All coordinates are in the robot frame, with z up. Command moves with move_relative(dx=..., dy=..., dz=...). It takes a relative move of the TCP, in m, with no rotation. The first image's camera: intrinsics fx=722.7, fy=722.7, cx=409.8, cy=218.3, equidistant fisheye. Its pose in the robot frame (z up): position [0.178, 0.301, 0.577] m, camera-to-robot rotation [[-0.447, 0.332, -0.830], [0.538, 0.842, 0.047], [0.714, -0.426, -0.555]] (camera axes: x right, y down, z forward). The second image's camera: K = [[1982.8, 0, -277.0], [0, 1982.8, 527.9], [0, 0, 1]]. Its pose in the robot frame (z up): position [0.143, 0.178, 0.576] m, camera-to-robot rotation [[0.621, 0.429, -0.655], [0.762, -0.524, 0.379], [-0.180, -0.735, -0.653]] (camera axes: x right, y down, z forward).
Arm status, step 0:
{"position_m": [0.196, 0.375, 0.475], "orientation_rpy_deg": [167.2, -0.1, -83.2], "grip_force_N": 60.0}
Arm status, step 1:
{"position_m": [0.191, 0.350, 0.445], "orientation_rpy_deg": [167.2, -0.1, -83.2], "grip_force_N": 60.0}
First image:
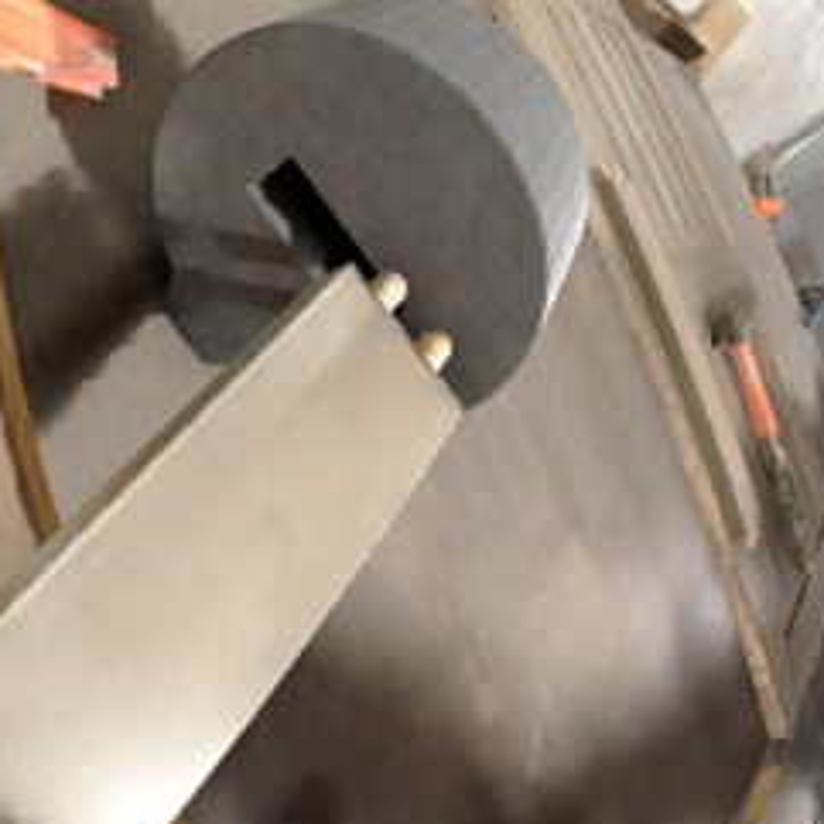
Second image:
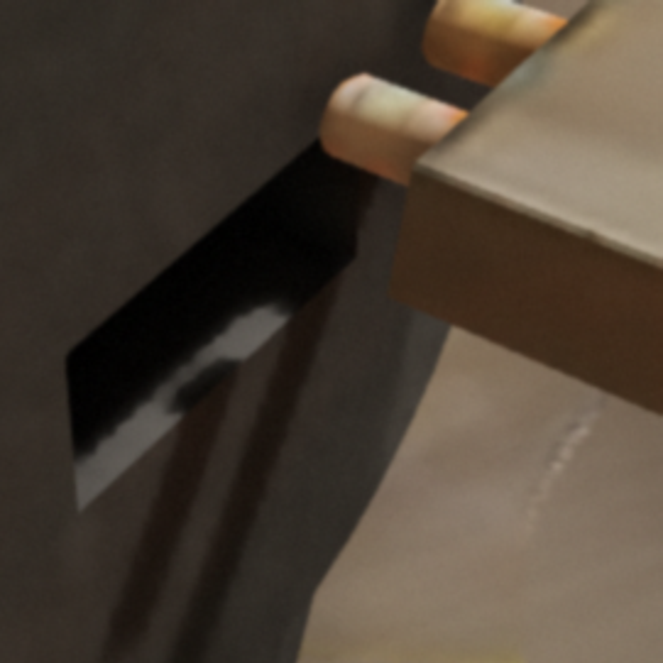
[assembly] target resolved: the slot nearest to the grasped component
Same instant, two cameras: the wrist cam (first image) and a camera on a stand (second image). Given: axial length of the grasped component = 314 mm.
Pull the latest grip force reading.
60.0 N
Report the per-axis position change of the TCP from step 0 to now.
[-0.005, -0.025, -0.030]
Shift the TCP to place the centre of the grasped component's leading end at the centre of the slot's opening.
move_relative(dx=0.000, dy=-0.026, dz=-0.014)
